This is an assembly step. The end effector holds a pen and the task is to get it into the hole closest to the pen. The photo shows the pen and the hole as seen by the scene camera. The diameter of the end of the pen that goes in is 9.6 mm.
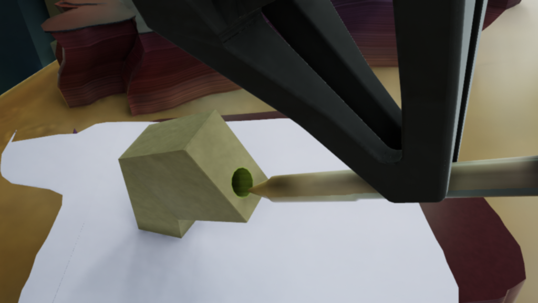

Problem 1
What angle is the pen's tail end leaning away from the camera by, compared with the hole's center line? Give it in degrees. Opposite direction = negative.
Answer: -0.7
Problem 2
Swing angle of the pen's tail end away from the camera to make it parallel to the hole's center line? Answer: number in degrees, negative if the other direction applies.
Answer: +0.7
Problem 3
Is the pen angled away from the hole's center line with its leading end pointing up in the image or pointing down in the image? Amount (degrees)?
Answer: 1.0° down
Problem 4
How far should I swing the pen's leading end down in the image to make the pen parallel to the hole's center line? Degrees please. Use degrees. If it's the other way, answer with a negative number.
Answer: -1.0
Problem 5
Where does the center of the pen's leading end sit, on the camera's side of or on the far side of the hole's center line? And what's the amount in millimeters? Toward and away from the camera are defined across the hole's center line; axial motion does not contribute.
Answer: 2.4 mm to the far side
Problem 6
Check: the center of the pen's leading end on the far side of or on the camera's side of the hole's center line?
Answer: far side
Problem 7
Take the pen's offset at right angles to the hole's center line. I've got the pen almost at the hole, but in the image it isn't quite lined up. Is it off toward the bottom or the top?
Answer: bottom
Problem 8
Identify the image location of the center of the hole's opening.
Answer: (242, 182)
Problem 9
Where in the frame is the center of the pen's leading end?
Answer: (248, 190)
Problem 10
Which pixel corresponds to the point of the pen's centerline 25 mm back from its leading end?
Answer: (302, 187)
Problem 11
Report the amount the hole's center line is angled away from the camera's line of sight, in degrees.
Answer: 44.5
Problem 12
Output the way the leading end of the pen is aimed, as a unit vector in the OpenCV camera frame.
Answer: [-0.74, 0.10, 0.67]
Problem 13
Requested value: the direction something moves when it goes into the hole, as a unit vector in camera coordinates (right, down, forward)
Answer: [-0.75, 0.08, 0.66]
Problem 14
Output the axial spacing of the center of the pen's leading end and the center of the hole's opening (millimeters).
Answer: 0.7
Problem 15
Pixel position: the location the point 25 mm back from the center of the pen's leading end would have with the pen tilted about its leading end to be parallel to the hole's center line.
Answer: (302, 189)
